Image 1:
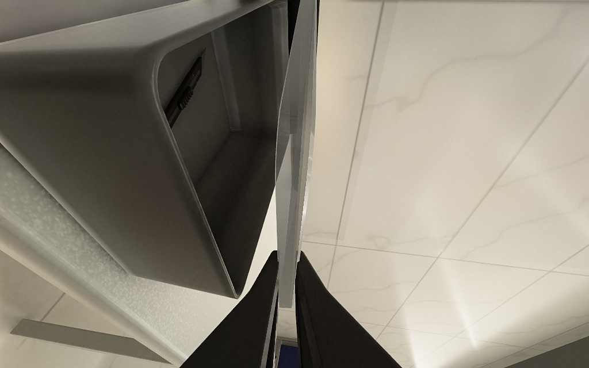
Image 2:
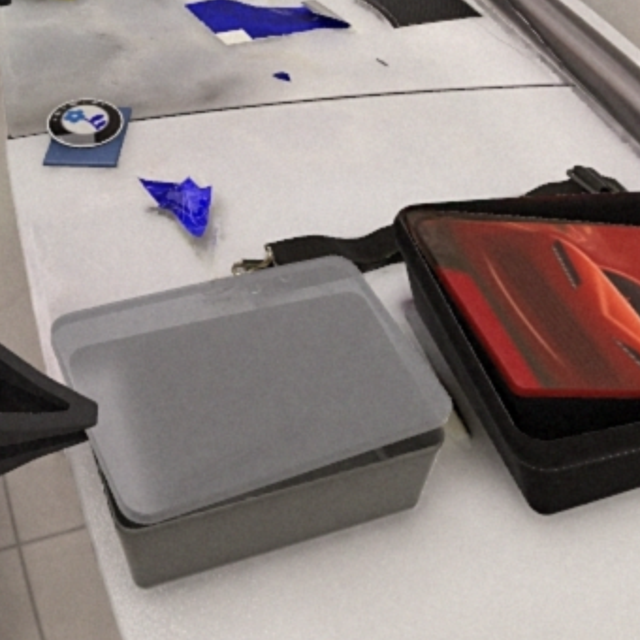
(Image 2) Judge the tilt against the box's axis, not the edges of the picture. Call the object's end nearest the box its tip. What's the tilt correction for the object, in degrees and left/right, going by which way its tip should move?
6° right

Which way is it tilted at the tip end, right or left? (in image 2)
left

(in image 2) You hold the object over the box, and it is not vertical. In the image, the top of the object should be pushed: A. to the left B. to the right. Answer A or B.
A

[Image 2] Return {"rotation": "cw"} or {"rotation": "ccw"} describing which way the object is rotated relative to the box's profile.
{"rotation": "ccw"}

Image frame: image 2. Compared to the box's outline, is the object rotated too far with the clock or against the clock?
against

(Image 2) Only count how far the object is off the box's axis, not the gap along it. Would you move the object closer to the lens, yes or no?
No

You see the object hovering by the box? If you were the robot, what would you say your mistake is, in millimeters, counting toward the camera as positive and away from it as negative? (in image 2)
+1.4 mm

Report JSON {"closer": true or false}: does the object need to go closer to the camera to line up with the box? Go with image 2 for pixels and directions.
{"closer": false}

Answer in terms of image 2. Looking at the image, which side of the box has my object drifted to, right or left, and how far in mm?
Left, 1.7 mm

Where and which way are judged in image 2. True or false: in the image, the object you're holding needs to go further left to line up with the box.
False
